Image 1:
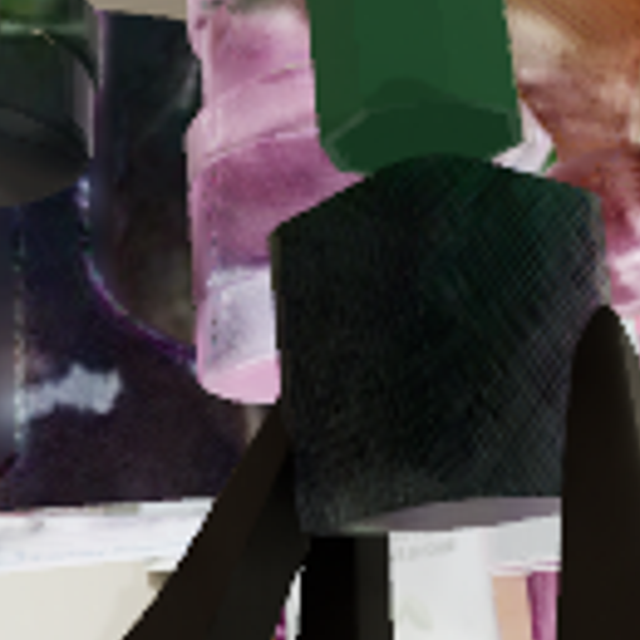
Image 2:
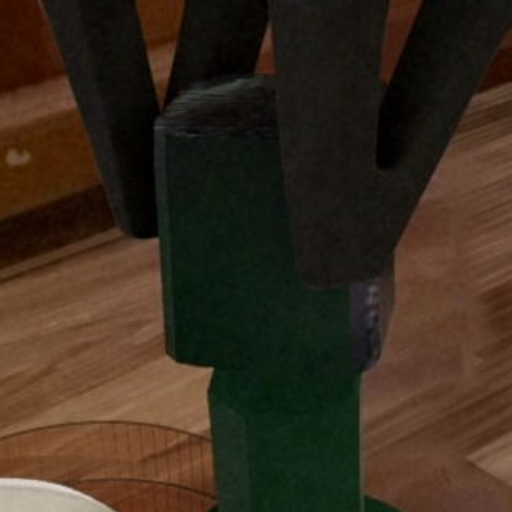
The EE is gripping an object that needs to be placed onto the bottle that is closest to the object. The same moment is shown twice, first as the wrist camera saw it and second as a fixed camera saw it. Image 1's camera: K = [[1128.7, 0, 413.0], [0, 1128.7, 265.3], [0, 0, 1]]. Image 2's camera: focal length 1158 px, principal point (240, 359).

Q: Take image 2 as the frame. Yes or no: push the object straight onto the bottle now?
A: Yes. It's lined up and straight, so push it straight on.

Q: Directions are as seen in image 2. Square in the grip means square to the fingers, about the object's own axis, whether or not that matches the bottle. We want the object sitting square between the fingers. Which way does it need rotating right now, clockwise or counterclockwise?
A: It needs rotating clockwise, by 27°.

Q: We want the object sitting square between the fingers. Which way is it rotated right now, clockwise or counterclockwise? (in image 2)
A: Right now it's rotated counterclockwise, by 27°.
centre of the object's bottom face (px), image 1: (433, 220)
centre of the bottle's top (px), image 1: (424, 142)
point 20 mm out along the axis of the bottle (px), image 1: (443, 313)
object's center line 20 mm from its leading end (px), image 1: (450, 400)
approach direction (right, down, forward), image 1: [-0.10, -0.95, 0.29]
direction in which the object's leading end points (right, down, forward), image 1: [-0.09, -0.95, 0.30]
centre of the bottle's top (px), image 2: (285, 376)
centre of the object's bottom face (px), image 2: (283, 320)
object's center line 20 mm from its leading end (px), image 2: (278, 190)
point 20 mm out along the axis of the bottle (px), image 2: (279, 254)
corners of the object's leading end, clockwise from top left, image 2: (208, 271), (400, 281), (374, 380), (154, 363)
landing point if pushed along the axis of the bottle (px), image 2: (286, 375)
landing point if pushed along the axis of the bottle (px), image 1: (424, 141)
